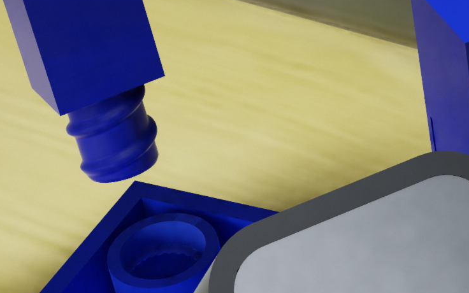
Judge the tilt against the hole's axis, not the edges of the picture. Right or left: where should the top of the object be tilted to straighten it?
right
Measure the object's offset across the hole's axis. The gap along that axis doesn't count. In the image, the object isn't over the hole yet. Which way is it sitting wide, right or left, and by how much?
Left, 4.2 mm
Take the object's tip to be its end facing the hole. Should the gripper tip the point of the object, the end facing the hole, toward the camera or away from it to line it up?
Away from it
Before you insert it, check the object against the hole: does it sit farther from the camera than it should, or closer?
Farther
